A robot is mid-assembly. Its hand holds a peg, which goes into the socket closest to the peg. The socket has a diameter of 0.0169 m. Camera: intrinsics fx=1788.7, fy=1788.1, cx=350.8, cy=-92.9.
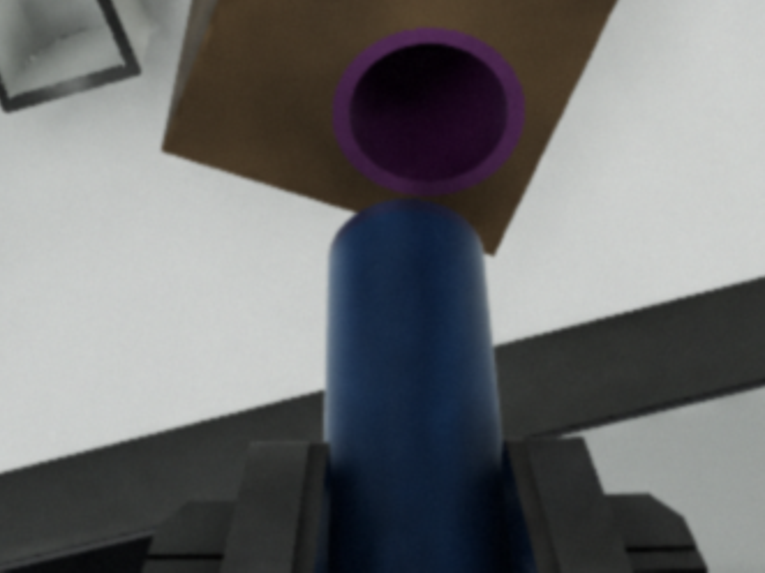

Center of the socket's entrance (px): (428, 113)

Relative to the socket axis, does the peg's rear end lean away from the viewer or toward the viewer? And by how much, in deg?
Away, 4 degrees

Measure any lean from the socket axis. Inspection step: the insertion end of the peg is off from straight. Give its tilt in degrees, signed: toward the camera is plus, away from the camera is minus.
4°
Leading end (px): (405, 258)
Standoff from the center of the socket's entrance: 11.7 mm
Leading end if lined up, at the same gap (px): (431, 173)
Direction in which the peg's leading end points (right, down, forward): [0.00, -0.47, 0.88]
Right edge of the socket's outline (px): (508, 110)

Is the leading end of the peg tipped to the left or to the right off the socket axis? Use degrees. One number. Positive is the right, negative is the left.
-1

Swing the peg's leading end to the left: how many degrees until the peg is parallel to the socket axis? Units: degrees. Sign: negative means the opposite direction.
-1
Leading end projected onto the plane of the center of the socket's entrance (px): (404, 194)

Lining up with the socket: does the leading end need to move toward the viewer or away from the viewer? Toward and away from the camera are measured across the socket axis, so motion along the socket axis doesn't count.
Toward

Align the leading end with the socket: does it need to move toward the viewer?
Yes
